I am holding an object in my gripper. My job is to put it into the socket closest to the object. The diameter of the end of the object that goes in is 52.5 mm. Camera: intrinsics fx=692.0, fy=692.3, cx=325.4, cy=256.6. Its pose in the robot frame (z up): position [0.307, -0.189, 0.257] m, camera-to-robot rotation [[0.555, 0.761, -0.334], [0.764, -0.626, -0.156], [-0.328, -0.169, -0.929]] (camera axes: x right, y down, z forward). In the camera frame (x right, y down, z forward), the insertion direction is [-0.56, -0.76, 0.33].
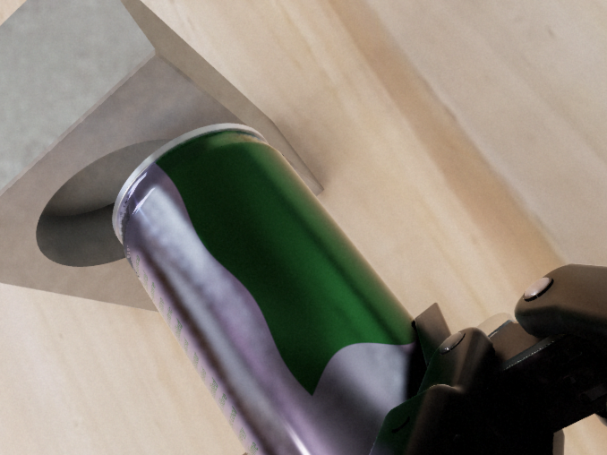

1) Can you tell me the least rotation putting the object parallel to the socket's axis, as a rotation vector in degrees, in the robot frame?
[0, 4, -2]
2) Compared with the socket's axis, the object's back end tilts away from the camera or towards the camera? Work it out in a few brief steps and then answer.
Leading end at (194, 191)
50 mm back along its center line: (288, 323)
If it were straight, that would be at (287, 329)
The difference has a component of 3.9 px towards the camera
At about 1.11 px/mm, that's 3.9 / 1.11 = 3.5 mm
Its back end leans asin(3.5 / 50) = 4° that way, so its leading end points away from the camera
Final answer: Towards
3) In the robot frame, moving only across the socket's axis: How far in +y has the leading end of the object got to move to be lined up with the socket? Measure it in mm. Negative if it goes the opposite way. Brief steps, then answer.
Move right ≈ -18.6 mm, along [0.00, 0.95, -0.32]
Move away from the camera ≈ 9.3 mm, along [0.00, -0.32, -0.95]
y: -18.6 × 0.95 + 9.3 × -0.32 = -20.6 mm
Final answer: -20.6
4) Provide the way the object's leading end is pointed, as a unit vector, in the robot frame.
[-1.00, -0.04, -0.06]
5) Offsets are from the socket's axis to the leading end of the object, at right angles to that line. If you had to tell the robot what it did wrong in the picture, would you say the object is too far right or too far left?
I'd say it's too far right.
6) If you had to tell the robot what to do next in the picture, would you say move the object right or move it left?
I'd say move it left.
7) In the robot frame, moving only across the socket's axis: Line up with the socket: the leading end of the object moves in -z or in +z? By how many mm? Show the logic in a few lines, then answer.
Move right ≈ -18.6 mm, along [0.00, 0.95, -0.32]
Move away from the camera ≈ 9.3 mm, along [0.00, -0.32, -0.95]
z: -18.6 × -0.32 + 9.3 × -0.95 = -2.9 mm
Final answer: -z, 2.9 mm
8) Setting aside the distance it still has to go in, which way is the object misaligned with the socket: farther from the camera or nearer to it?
Nearer
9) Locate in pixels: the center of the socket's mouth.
(129, 207)
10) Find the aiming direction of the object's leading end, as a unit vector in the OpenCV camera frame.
[-0.56, -0.72, 0.40]
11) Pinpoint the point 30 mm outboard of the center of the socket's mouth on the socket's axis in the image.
(177, 283)
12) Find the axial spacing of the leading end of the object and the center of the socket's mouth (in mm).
12.6 mm
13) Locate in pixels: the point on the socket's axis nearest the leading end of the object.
(148, 238)
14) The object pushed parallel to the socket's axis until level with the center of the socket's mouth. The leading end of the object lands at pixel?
(173, 160)
